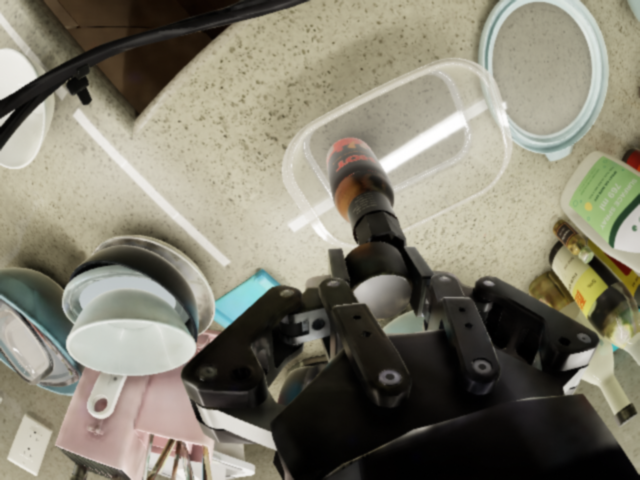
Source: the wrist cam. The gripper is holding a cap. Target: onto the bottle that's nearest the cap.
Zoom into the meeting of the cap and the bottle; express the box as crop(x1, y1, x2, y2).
crop(280, 200, 420, 340)
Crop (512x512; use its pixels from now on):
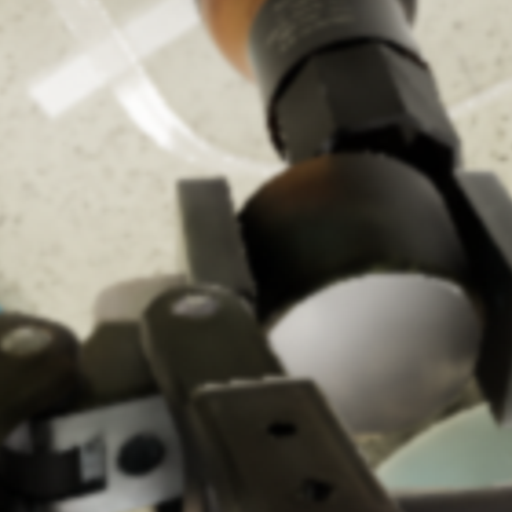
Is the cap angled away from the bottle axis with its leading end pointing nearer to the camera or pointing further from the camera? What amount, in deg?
0 deg
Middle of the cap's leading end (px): [337, 244]
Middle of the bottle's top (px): [382, 190]
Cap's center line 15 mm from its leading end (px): [355, 312]
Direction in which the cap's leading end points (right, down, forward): [-0.04, -0.56, 0.83]
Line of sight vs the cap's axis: 41 deg
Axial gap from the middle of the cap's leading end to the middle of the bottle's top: 9 mm
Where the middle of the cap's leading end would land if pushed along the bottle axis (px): [327, 206]
